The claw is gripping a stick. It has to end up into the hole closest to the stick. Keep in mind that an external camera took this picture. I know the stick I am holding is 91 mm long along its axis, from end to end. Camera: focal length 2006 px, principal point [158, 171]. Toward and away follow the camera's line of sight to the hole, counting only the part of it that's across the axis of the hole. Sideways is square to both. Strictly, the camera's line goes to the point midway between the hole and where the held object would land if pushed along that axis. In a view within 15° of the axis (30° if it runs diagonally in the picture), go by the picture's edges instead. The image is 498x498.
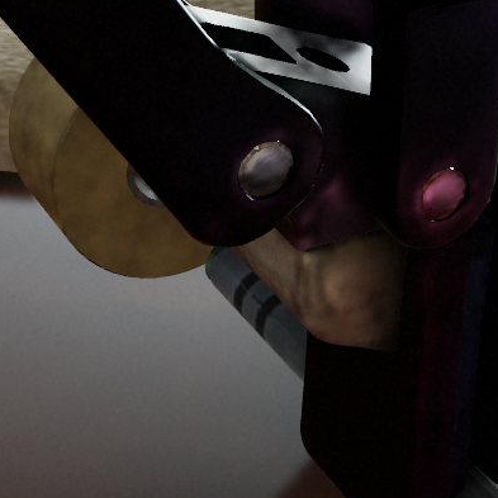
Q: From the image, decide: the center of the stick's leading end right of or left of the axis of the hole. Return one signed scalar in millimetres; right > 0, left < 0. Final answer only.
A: -2
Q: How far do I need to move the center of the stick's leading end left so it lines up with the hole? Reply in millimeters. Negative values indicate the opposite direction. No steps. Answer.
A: -2
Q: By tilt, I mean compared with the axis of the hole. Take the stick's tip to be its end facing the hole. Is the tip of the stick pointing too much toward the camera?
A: Yes
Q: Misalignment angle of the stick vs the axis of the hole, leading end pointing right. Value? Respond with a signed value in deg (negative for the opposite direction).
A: -0.5
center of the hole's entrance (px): [169, 168]
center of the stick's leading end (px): [231, 259]
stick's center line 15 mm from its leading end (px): [287, 318]
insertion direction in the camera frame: [-0.36, -0.39, 0.85]
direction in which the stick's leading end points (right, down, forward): [-0.42, -0.43, 0.80]
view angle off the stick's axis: 39.9°
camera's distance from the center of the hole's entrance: 27.0 cm
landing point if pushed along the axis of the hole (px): [153, 175]
